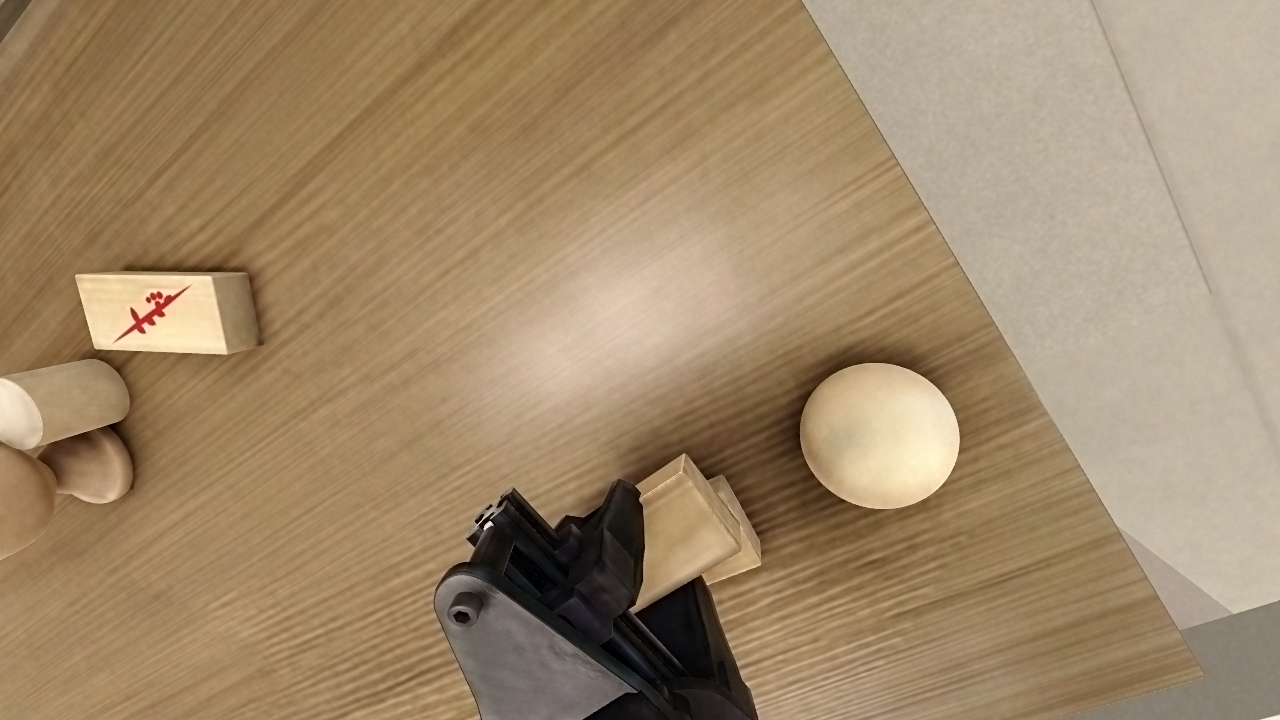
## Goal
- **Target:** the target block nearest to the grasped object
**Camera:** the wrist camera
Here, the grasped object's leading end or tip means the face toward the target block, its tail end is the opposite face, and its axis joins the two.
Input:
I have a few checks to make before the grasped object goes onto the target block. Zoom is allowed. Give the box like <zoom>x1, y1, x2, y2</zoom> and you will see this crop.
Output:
<zoom>440, 170, 900, 630</zoom>
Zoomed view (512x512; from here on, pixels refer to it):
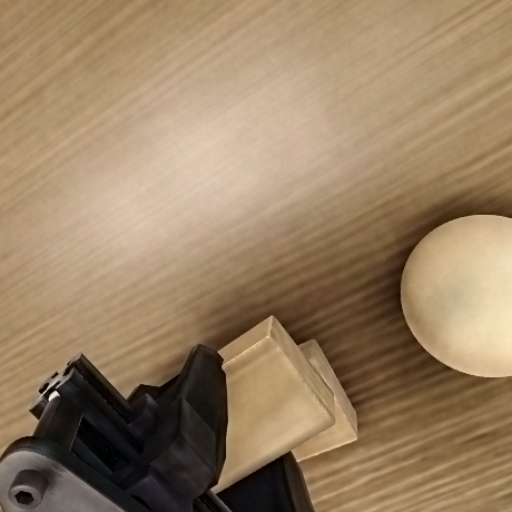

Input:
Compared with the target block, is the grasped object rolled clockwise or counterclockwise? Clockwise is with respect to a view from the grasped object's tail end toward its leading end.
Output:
counterclockwise

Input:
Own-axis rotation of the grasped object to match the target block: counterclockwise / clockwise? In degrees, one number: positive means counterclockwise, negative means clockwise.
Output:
-8

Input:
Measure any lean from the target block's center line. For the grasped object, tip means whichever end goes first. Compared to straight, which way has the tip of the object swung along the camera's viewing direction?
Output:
Away from the camera

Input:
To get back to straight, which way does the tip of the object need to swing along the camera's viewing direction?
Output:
Toward the camera

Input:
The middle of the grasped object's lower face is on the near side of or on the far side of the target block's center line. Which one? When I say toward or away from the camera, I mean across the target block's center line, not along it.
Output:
near side

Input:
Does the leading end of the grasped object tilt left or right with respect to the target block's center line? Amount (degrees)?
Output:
1° left
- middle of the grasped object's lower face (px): (221, 407)
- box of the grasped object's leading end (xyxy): [115, 313, 335, 491]
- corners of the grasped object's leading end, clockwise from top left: (115, 418), (273, 313), (335, 394), (174, 491)
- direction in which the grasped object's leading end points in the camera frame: [0.15, -0.21, 0.97]
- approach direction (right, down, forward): [0.18, -0.24, 0.95]
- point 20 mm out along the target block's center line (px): (193, 495)
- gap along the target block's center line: 8.8 mm
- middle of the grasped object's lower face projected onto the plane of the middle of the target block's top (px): (226, 390)
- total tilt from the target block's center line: 2°
